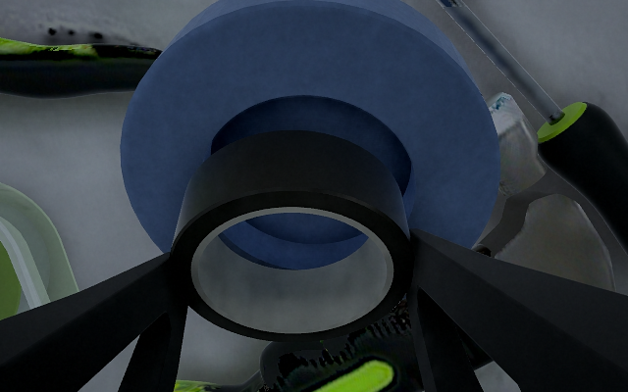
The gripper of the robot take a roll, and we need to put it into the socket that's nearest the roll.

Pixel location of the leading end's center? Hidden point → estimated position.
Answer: (294,217)
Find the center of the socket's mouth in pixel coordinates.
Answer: (307,193)
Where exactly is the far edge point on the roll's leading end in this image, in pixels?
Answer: (285,283)
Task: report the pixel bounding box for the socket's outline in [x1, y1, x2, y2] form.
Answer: [201, 95, 414, 270]
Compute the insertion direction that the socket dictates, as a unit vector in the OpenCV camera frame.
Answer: [0.06, -0.59, 0.80]
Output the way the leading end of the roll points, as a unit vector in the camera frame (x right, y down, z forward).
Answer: [-0.02, -0.68, 0.73]
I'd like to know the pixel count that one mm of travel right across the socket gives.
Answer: 4.1
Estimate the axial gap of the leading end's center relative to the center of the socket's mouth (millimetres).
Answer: 6 mm
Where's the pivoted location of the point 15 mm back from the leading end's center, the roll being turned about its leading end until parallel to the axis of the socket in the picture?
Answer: (287,261)
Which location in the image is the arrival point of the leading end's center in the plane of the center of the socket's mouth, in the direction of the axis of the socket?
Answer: (296,201)
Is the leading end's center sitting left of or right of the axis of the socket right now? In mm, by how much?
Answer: Left, 2 mm
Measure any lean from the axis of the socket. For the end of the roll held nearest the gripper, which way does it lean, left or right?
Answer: right
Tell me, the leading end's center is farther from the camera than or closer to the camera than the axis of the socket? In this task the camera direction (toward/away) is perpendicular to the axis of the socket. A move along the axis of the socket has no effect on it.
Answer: Farther
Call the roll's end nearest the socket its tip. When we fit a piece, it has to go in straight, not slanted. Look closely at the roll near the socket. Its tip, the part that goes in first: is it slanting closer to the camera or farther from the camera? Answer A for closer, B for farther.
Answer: A
